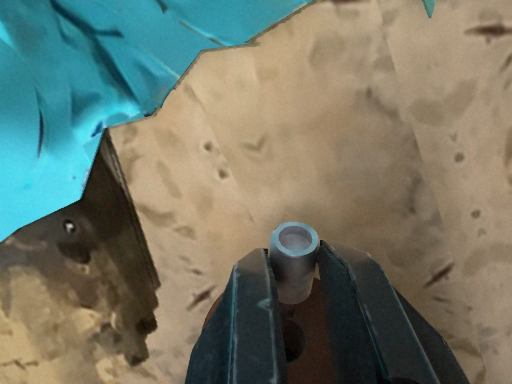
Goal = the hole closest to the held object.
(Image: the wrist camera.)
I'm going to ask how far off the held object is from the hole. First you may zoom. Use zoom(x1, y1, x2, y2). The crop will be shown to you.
zoom(180, 170, 380, 370)
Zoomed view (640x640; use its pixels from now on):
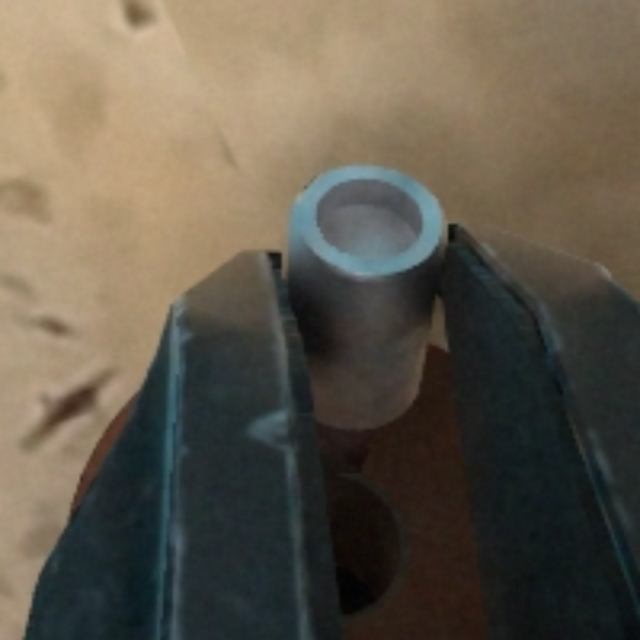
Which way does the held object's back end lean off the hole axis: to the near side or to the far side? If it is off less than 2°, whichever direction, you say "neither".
Far side
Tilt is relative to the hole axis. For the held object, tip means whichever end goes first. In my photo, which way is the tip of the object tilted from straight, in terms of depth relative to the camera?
Toward the camera
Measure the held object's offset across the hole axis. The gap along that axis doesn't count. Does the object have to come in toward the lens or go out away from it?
in
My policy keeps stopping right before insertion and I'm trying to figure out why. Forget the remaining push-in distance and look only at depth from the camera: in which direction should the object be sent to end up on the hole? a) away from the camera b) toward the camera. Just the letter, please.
b
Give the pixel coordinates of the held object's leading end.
[337, 470]
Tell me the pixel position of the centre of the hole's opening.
[328, 542]
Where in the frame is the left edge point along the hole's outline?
[256, 532]
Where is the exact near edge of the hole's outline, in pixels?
[320, 615]
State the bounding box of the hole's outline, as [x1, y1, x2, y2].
[255, 474, 400, 616]
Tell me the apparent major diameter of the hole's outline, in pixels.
147 px
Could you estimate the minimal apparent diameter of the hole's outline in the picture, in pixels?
139 px
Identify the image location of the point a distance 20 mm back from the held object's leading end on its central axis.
[354, 340]
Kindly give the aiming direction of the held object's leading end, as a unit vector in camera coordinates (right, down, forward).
[-0.02, 0.74, 0.67]
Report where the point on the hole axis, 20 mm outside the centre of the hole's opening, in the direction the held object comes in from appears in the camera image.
[338, 439]
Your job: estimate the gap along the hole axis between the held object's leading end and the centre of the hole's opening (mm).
6.3 mm
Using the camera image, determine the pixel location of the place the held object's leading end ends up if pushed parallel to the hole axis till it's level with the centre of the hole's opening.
[334, 501]
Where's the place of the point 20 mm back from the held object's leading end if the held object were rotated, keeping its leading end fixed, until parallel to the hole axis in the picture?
[349, 356]
